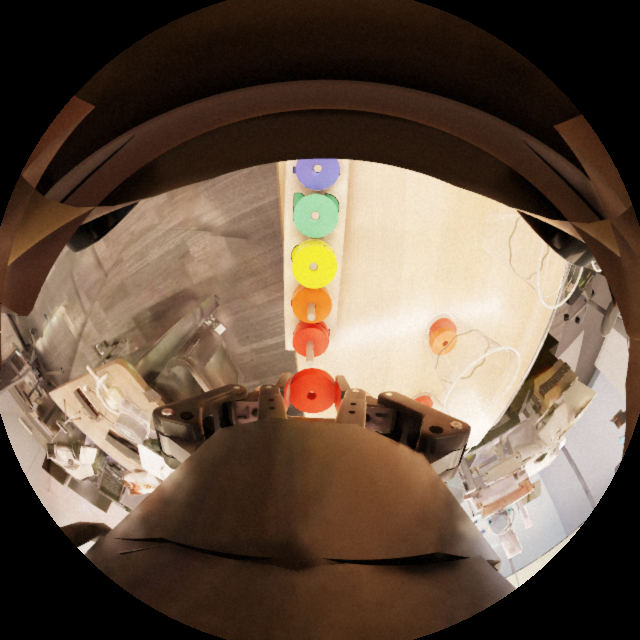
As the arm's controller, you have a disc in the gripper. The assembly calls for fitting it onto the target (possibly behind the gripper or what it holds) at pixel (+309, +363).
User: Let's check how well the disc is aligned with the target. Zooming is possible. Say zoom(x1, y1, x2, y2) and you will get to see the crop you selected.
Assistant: zoom(260, 320, 360, 420)
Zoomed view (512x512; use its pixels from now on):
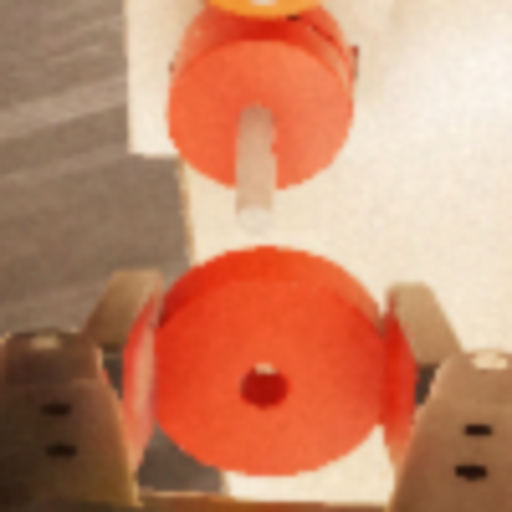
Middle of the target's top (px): (255, 222)
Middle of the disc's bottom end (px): (269, 347)
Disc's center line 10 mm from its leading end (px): (268, 384)
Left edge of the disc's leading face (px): (150, 344)
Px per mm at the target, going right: 5.7
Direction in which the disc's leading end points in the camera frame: [-0.01, -0.29, 0.96]
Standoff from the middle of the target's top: 31.0 mm
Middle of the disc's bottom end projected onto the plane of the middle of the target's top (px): (267, 220)
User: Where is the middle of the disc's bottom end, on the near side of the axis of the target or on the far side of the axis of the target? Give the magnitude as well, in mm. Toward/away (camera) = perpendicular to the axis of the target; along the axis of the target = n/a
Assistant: Near side, 0.5 mm
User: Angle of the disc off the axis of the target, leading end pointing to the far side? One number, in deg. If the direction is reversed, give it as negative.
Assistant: +12
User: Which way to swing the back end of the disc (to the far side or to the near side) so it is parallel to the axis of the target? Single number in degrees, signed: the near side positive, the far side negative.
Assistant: -12
